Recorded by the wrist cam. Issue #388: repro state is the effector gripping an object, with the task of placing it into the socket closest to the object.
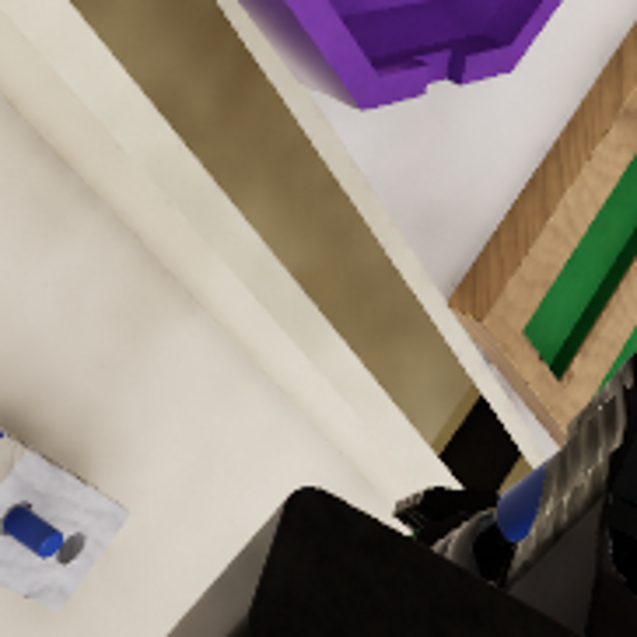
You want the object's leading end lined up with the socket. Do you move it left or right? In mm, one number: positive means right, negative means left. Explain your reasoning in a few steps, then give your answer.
Leading end at [517, 519], socket at [506, 551]
Gap along the axis ≈ 10.0 mm
Pushed straight in, it lands at [493, 536]
Its miss has a component of 14.1 px left
Scale that way ≈ 6.21 px/mm
Offset = 14.1 / 6.21 = 2.3 mm
Answer: 2.3
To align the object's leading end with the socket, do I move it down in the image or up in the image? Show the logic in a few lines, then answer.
Leading end at [517, 519], socket at [506, 551]
Gap along the axis ≈ 10.0 mm
Pushed straight in, it lands at [493, 536]
Its miss has a component of 12.8 px up in the image
Scale that way ≈ 6.75 px/mm
Offset = 12.8 / 6.75 = 1.9 mm
Answer: Down
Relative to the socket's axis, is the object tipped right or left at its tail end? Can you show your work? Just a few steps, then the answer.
Leading end at [517, 519]
10 mm back along its center line: [555, 491]
If it were straight, that would be at [544, 501]
The difference has a component of 11.8 px right
At about 6.56 px/mm, that's 11.8 / 6.56 = 1.8 mm
Its tail end leans asin(1.8 / 10) = 10° that way, so its leading end points left
Answer: Right
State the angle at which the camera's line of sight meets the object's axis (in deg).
40
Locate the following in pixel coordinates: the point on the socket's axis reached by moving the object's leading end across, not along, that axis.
[531, 534]
